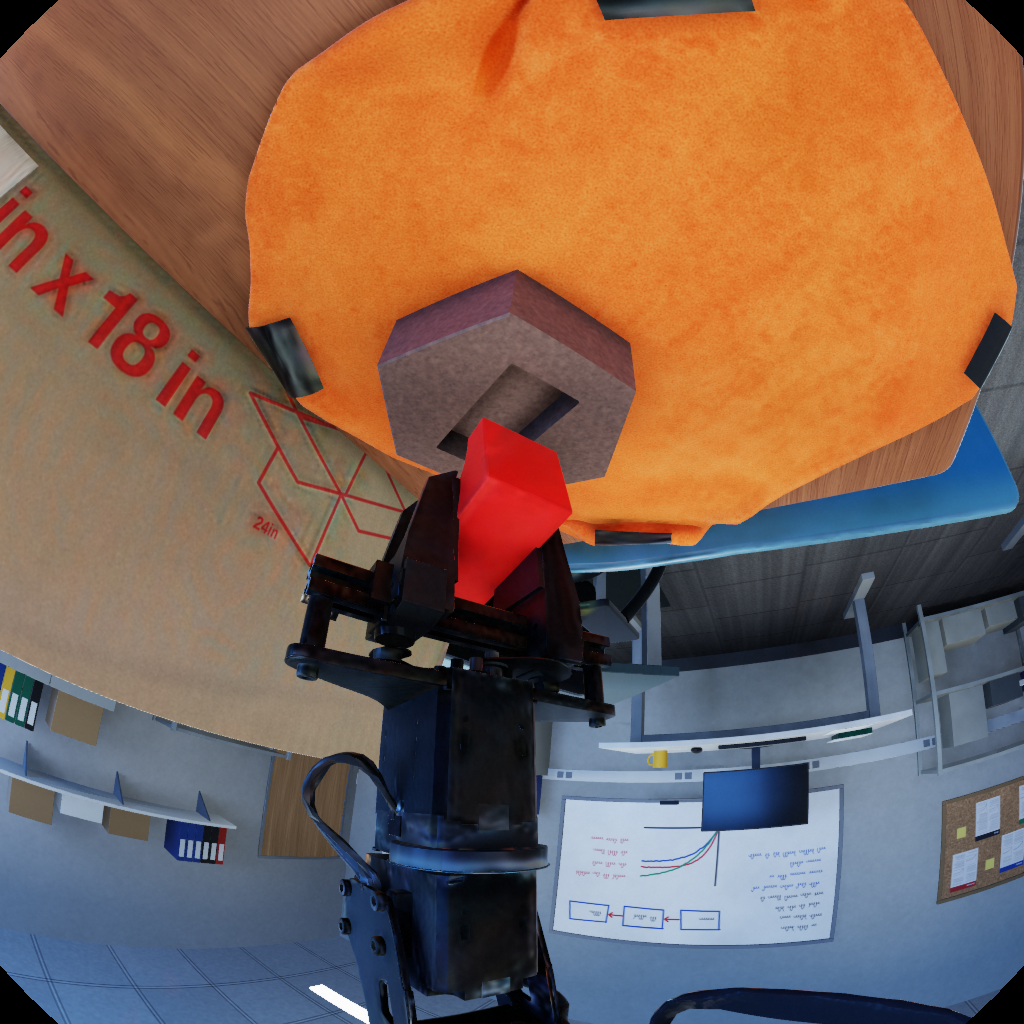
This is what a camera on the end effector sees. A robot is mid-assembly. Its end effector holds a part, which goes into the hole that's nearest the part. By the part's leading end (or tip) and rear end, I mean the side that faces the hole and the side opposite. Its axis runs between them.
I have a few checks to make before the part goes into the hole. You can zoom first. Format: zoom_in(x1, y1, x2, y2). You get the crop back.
zoom_in(340, 250, 650, 560)
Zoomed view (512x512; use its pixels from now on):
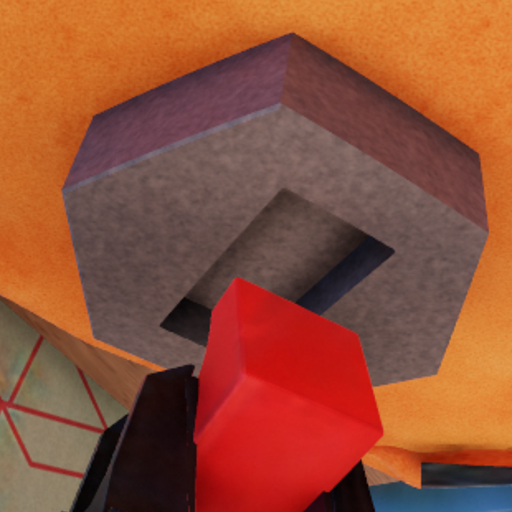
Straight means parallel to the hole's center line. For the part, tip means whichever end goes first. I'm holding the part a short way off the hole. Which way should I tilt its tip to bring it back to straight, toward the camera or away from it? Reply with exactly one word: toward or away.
toward
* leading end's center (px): (225, 402)
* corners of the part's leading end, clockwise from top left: (236, 273), (359, 333), (218, 501), (109, 463)
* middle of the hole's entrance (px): (267, 290)
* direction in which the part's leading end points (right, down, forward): [-0.09, -0.70, 0.71]
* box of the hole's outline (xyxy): [158, 186, 396, 369]
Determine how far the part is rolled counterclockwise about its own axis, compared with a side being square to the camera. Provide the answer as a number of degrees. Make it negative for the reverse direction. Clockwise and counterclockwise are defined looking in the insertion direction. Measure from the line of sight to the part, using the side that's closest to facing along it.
-32
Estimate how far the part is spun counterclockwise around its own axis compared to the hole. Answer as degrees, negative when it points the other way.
1
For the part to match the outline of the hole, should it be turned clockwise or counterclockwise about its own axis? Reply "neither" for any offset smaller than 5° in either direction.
neither
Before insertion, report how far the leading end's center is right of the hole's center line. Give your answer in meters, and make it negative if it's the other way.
-0.006
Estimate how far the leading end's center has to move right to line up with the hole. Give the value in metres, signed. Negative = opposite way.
0.006
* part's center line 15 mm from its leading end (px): (228, 452)
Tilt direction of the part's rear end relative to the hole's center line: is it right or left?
right
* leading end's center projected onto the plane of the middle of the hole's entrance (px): (243, 292)
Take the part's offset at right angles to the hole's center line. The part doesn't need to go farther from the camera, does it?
No, it doesn't.
